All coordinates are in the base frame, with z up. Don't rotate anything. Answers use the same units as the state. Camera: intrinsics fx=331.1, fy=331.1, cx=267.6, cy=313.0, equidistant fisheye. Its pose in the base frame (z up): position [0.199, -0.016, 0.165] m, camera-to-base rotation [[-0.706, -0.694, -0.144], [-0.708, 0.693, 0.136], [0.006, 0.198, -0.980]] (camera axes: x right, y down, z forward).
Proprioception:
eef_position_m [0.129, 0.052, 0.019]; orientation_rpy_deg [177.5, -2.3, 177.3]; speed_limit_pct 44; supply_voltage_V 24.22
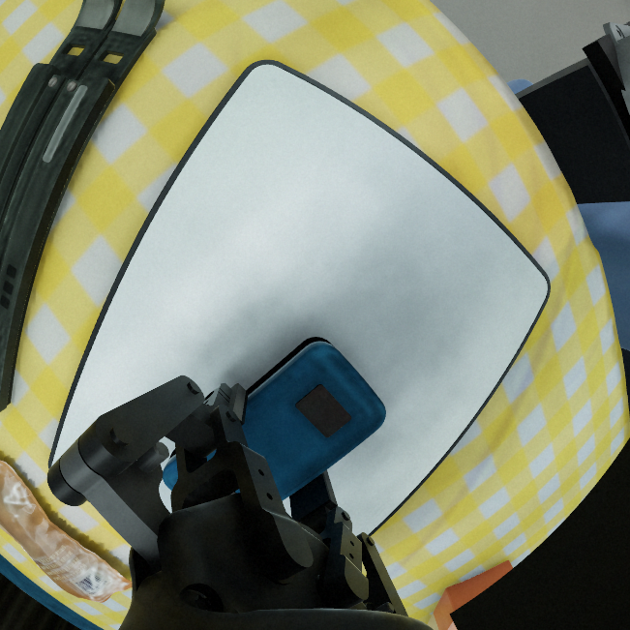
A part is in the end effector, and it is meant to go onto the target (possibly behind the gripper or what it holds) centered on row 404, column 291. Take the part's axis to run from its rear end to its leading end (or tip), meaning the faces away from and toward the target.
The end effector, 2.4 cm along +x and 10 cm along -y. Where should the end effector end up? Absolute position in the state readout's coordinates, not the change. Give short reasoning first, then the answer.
Now at [0.129, 0.052, 0.019]
Move by [0.024, -0.100, 0.000]
x: 0.129 + 0.024 = 0.153
y: 0.052 - 0.100 = -0.048
z: 0.019 + 0.000 = 0.019
Final answer: [0.153, -0.048, 0.019]
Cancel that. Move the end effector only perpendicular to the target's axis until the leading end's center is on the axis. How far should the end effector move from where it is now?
[0.002, -0.019, 0.000]
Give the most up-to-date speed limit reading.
44%
